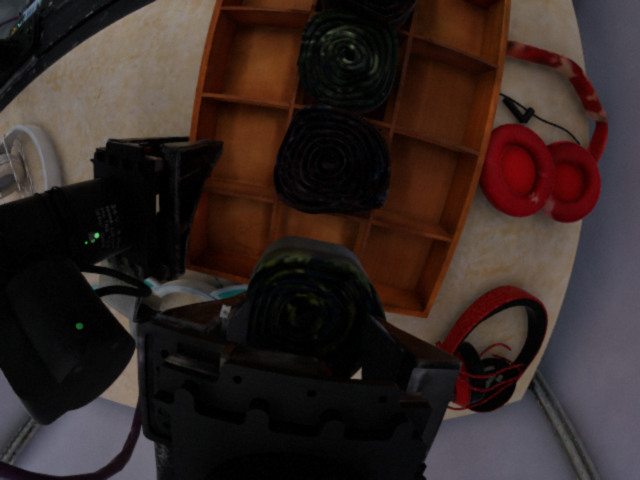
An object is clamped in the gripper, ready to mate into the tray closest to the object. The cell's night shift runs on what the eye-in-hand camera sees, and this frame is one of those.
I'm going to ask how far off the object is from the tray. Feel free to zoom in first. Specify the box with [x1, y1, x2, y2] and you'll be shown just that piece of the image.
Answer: [220, 160, 510, 450]
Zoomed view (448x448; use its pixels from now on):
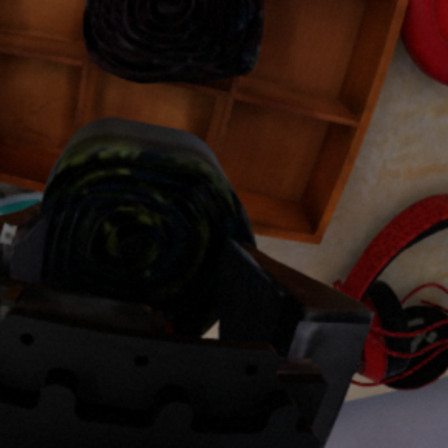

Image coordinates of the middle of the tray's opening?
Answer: [145, 147]

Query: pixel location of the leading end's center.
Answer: [137, 201]

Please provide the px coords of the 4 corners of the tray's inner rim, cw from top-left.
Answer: [88, 68], [228, 96], [195, 215], [71, 190]

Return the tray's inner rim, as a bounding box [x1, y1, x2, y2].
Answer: [71, 68, 228, 215]

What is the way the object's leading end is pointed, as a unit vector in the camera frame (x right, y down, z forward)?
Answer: [-0.03, -0.20, 0.98]

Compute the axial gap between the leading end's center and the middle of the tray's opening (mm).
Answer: 53 mm

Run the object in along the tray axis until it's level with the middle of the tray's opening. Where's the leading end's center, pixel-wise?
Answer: [145, 154]

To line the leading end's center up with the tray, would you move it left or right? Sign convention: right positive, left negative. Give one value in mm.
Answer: -1

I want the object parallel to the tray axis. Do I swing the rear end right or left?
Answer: Left

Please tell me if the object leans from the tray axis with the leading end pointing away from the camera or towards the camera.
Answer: Away

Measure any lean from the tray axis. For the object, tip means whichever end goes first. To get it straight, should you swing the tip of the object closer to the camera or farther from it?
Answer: closer

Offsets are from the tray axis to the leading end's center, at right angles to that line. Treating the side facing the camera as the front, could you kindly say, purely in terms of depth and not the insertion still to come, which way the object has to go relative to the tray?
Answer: Toward the front
